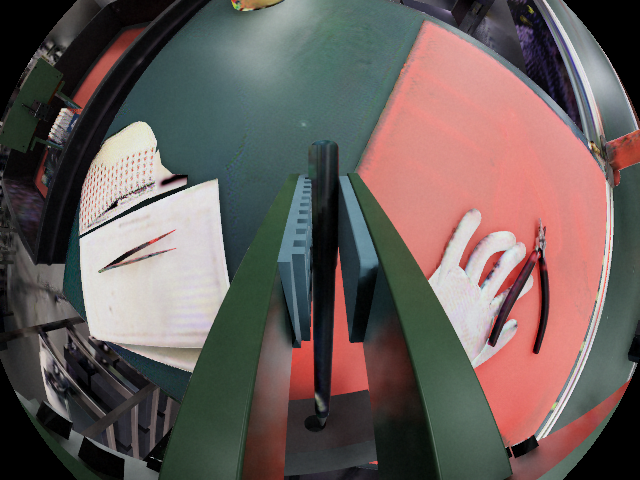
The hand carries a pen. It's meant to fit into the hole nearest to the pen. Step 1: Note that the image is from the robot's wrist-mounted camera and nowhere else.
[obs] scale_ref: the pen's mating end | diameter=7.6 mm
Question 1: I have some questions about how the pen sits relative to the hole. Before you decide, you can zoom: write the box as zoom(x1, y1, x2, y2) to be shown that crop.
zoom(280, 370, 380, 470)
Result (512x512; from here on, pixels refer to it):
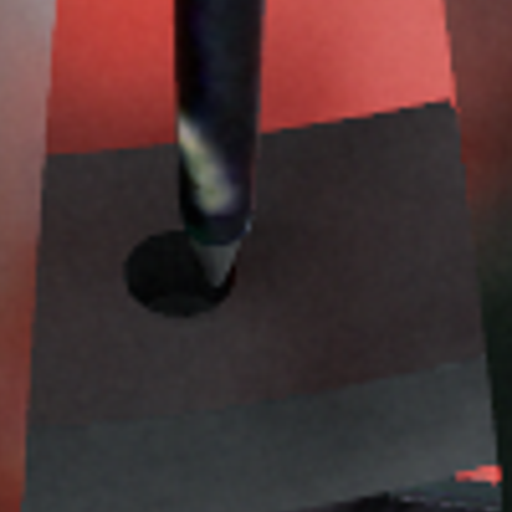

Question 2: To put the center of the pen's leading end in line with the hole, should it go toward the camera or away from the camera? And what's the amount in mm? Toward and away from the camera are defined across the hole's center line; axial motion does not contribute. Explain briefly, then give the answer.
Leading end at (215, 280), hole at (179, 272)
Gap along the axis ≈ 2.7 mm
Pushed straight in, it lands at (215, 291)
Its miss has a component of 19.1 px toward the camera
Scale that way ≈ 6.78 px/mm
Offset = 19.1 / 6.78 = 2.8 mm
=> away, 2.8 mm

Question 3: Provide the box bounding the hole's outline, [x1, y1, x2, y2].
[123, 230, 235, 316]

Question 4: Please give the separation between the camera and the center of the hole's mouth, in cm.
15.3 cm

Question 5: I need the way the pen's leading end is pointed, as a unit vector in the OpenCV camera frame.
[0.00, 0.97, 0.26]

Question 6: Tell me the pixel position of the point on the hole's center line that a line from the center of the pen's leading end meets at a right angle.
(179, 261)

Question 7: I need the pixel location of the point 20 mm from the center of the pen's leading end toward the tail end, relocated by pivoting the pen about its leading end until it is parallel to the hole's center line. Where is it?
(216, 188)
